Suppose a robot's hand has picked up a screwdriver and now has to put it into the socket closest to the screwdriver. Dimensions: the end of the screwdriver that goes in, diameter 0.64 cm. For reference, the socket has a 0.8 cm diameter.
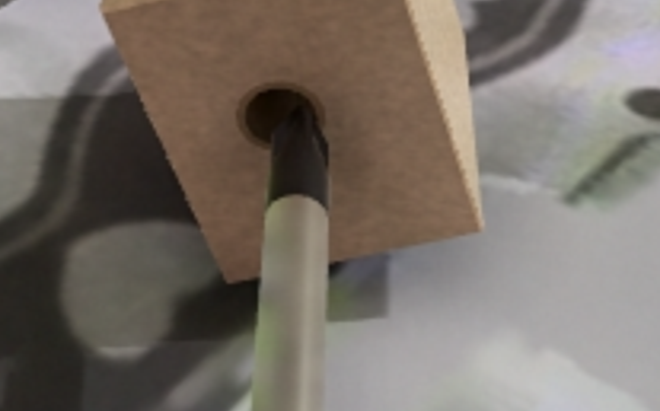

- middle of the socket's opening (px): [280, 117]
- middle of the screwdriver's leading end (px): [301, 110]
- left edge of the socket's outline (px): [243, 114]
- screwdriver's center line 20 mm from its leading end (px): [295, 240]
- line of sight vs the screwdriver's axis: 38°
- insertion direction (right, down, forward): [0.02, -0.53, 0.85]
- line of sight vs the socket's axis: 38°
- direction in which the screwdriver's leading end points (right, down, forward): [0.01, -0.53, 0.85]
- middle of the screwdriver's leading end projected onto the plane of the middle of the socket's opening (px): [302, 106]

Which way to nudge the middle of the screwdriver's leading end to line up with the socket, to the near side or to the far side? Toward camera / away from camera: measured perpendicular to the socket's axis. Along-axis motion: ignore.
far side

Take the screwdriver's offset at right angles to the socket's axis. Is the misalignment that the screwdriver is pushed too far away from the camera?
No

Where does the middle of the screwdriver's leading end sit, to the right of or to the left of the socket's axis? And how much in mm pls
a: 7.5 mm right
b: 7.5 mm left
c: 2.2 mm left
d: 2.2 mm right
d

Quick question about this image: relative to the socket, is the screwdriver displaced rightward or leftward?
It's displaced rightward.
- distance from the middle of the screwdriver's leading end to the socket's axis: 2.8 mm
